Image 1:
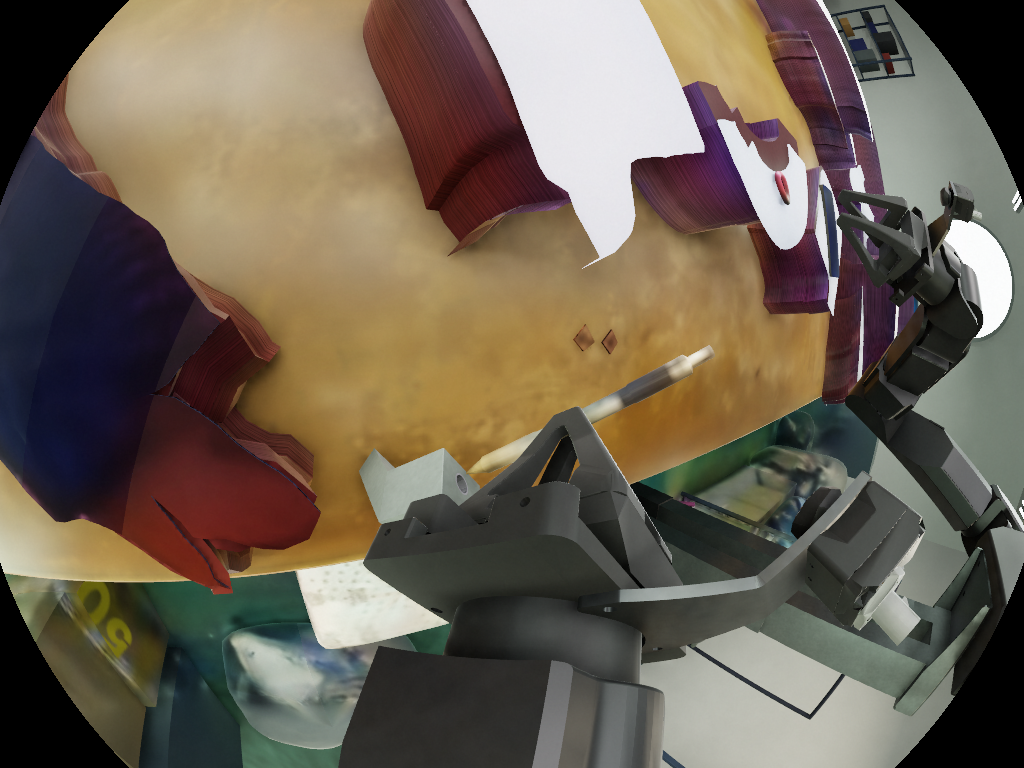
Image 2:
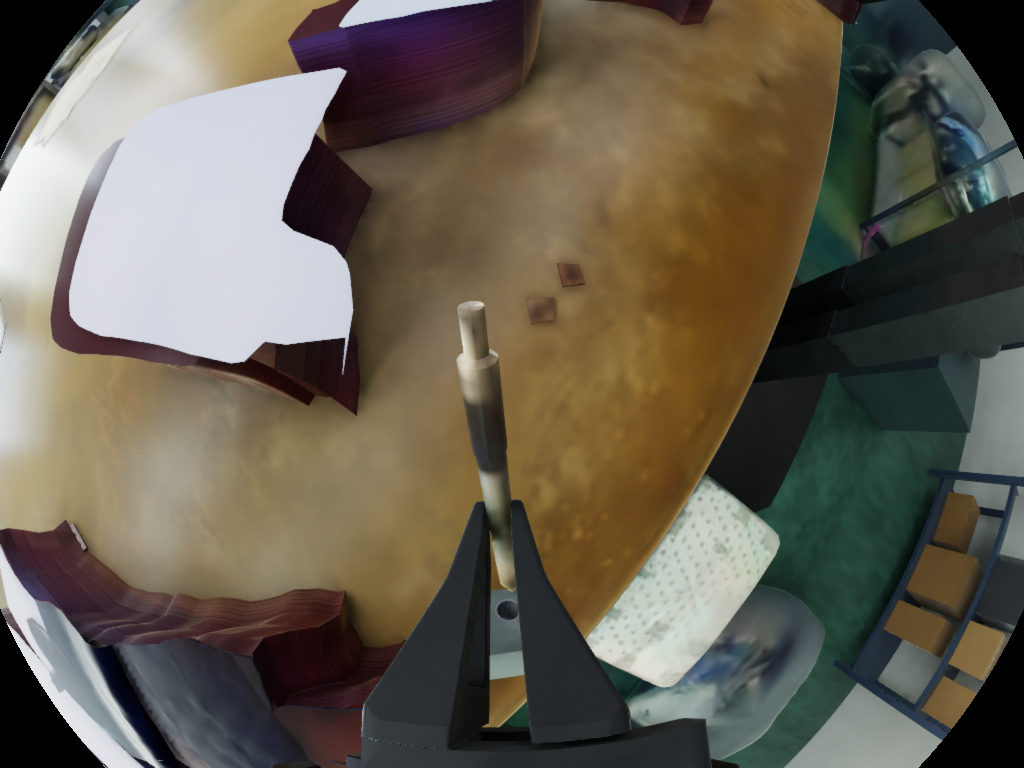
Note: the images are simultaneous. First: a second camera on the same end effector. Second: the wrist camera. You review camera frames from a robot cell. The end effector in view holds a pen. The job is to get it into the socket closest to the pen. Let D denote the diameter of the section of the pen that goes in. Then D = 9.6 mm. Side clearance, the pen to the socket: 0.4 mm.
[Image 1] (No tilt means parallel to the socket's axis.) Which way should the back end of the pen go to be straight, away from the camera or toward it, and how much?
Away from the camera, 8 degrees.

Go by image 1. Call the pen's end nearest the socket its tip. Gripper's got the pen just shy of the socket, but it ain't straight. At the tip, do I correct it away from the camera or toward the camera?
Toward

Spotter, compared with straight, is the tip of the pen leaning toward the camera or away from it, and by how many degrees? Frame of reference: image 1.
Away from the camera, 8°

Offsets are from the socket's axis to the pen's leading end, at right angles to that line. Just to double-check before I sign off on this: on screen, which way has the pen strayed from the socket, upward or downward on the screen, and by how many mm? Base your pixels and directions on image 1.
Upward, 4.3 mm

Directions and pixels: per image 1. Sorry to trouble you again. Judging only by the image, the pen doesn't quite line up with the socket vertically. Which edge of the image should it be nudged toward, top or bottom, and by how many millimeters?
Bottom, 4.3 mm

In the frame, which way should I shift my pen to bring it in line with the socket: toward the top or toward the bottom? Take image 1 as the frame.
bottom

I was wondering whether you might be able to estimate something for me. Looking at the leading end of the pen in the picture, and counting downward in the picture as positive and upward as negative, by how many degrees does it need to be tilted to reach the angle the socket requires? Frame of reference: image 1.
-2°

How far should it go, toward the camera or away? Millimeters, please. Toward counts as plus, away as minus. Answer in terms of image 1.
+9.1 mm

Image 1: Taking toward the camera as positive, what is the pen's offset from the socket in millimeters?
-9.1 mm
